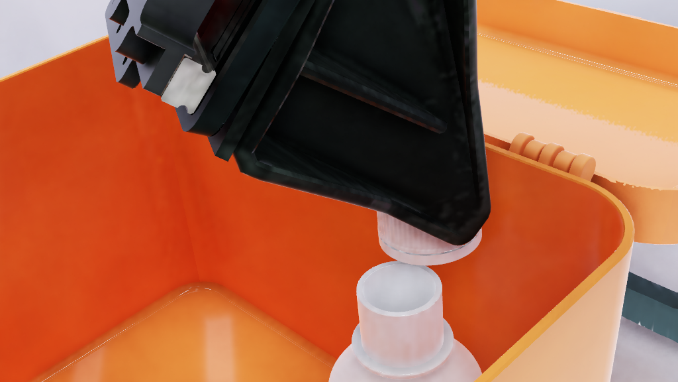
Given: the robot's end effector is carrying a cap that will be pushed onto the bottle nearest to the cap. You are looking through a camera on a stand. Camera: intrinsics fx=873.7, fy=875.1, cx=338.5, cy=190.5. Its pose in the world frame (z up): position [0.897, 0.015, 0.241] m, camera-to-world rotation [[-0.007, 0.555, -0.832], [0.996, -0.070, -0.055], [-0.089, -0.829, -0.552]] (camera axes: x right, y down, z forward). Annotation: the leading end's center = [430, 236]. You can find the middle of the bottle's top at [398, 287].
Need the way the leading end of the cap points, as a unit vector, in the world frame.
[0.06, 0.03, -1.00]

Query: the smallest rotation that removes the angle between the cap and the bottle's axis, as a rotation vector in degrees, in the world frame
[-2, 3, 0]

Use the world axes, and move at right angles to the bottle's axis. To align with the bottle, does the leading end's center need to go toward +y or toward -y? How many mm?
-y, 10 mm

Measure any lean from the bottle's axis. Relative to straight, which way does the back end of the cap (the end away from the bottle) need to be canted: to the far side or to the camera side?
Camera side

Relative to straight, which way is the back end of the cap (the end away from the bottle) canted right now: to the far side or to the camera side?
Far side

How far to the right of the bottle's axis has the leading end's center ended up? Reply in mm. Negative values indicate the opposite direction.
9

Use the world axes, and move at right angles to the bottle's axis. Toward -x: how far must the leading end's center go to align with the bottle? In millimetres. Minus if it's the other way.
-13

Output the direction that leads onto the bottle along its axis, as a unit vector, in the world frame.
[0.00, 0.00, -1.00]

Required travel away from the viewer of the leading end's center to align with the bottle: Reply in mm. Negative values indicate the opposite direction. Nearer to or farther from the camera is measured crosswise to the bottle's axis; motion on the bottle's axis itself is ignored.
-13

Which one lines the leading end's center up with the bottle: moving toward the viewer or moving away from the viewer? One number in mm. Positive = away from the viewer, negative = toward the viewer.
-13

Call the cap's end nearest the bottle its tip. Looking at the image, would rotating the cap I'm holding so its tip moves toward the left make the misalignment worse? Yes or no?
No

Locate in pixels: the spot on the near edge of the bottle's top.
[399, 316]

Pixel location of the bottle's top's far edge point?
[398, 260]

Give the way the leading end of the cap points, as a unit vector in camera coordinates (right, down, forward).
[0.12, 0.86, 0.50]

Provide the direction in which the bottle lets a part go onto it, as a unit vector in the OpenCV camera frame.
[0.09, 0.83, 0.55]

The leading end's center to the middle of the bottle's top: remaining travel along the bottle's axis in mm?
7 mm

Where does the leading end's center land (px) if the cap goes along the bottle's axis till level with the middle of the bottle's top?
[430, 255]

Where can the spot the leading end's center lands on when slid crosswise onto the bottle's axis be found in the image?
[397, 267]
